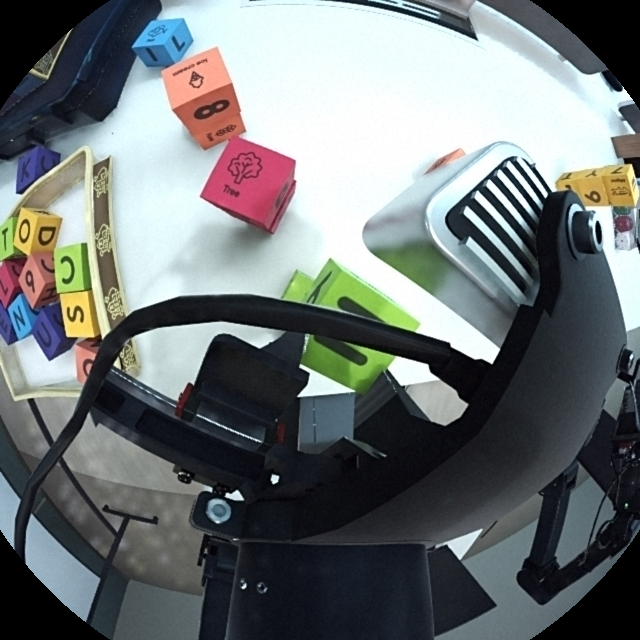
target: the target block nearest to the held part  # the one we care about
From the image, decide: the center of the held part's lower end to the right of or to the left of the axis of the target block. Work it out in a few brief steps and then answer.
Leading end at (340, 308), target block at (309, 310)
Gap along the axis ≈ 58.9 mm
Pushed straight on, it lands at (327, 294)
Its miss has a component of 17.8 px to the right
Scale that way ≈ 1.14 px/mm
Offset = 17.8 / 1.14 = 15.6 mm
Final answer: Right
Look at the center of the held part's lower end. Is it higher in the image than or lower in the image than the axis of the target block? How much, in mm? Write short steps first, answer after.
Leading end at (340, 308), target block at (309, 310)
Gap along the axis ≈ 58.9 mm
Pushed straight on, it lands at (327, 294)
Its miss has a component of 15.7 px toward the top of the picture
Scale that way ≈ 1.13 px/mm
Offset = 15.7 / 1.13 = 13.9 mm
Final answer: Higher, 13.9 mm
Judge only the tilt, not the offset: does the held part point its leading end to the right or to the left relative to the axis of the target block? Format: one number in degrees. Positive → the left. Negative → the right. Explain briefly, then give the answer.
Leading end at (340, 308)
10 mm back along its center line: (342, 313)
If it were straight, that would be at (343, 312)
The difference has a component of 0.7 px to the left
At about 1.58 px/mm, that's 0.7 / 1.58 = 0.4 mm
Its rear end leans asin(0.4 / 10) = 2° that way, so its leading end points to the right
Final answer: -2
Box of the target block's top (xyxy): [270, 271, 347, 346]
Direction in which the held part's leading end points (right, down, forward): [-0.08, -0.35, 0.94]
